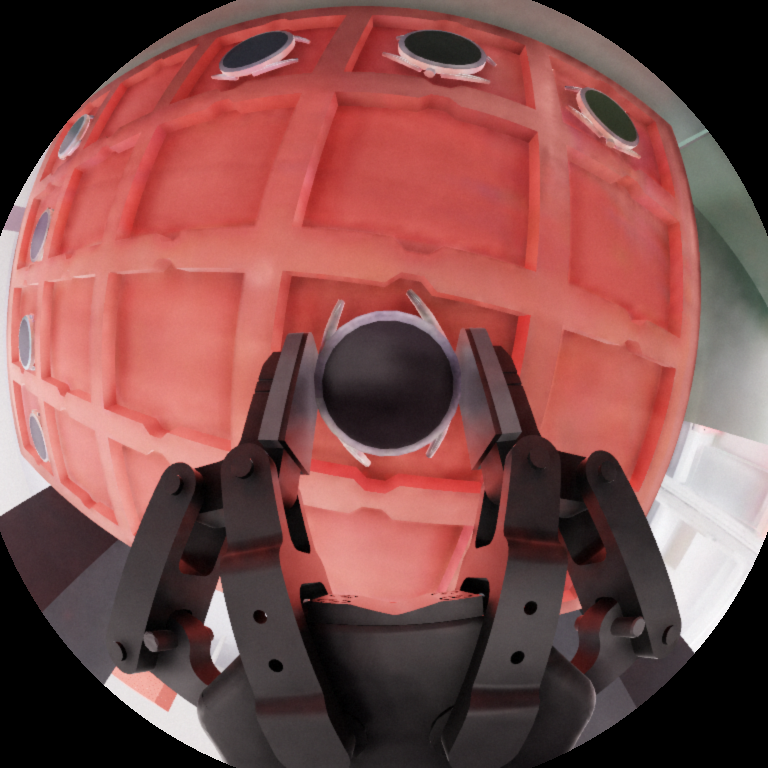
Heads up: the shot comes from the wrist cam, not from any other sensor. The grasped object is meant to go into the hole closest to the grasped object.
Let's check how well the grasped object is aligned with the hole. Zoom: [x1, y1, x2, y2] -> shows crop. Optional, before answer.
[170, 160, 610, 600]
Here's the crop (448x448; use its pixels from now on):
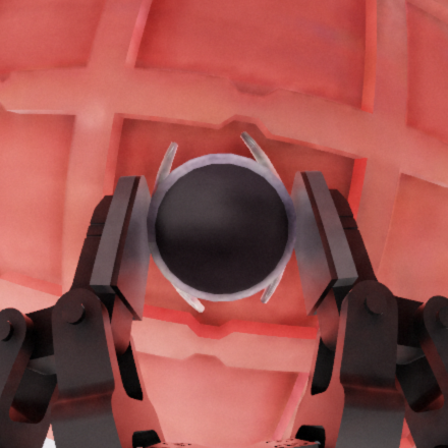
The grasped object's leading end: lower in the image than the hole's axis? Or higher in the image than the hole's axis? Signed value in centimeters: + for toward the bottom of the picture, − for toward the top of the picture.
-0.37
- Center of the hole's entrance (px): [227, 235]
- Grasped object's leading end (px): [221, 225]
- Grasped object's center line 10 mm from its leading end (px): [222, 231]
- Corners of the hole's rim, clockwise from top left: [116, 100], [369, 146], [319, 348], [94, 315]
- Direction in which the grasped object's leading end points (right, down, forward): [-0.01, -0.19, 0.98]
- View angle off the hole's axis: 12°
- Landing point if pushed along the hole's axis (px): [221, 224]
